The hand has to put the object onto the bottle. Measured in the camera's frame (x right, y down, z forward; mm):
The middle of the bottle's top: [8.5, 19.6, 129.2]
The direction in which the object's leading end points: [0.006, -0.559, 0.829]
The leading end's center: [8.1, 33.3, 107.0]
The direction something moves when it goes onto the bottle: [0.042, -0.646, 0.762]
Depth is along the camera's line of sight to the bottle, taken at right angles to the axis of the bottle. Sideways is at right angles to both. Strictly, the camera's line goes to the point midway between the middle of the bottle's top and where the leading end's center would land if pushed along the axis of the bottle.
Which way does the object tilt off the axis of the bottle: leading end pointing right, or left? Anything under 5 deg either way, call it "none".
none

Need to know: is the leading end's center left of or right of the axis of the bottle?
Right

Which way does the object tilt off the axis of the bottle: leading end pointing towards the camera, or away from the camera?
Away

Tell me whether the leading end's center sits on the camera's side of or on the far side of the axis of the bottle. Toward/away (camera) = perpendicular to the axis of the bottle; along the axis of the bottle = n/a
Camera's side
